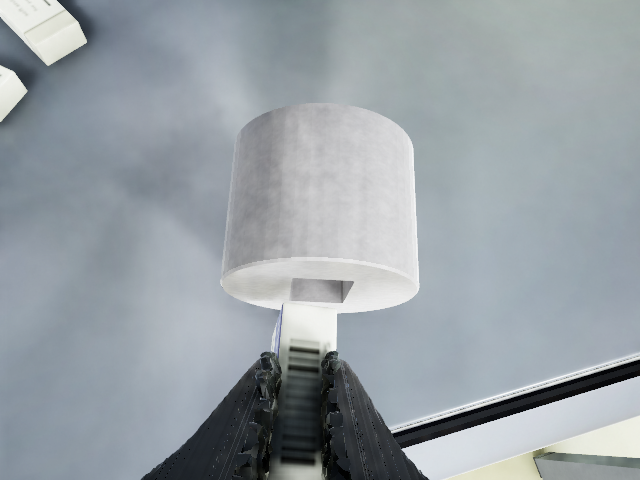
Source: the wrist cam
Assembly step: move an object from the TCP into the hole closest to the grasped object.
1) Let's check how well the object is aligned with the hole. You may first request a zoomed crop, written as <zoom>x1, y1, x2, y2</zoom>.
<zoom>170, 140, 510, 480</zoom>
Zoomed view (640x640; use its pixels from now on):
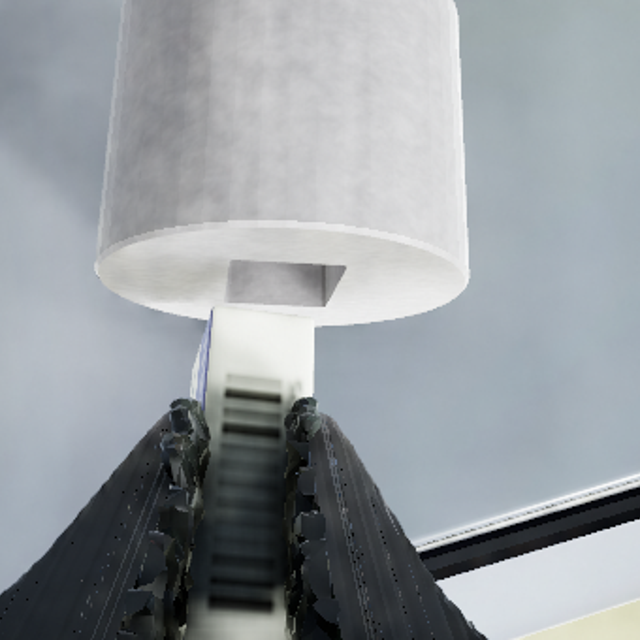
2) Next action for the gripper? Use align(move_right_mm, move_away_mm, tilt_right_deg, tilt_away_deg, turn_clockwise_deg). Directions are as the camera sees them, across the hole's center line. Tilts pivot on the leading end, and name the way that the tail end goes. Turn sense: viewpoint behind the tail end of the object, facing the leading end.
align(3.3, 6.6, 1, 13, -6)
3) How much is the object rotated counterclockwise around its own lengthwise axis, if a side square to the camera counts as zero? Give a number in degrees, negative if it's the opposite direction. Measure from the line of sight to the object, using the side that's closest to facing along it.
-8
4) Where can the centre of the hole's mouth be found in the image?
(281, 285)
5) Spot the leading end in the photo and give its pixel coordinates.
(250, 342)
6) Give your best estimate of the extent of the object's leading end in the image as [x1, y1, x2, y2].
[192, 302, 315, 377]
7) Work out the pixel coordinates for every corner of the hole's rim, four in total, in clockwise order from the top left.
(229, 259), (348, 265), (325, 307), (223, 302)
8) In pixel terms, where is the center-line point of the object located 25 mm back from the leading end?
(234, 586)
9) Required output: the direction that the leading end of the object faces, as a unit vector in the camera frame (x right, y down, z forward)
[0.04, -0.83, 0.55]
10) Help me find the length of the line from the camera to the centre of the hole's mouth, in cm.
11.3 cm
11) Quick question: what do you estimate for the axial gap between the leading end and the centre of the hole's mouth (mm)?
8.4 mm
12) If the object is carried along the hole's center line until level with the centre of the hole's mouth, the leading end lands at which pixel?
(253, 269)
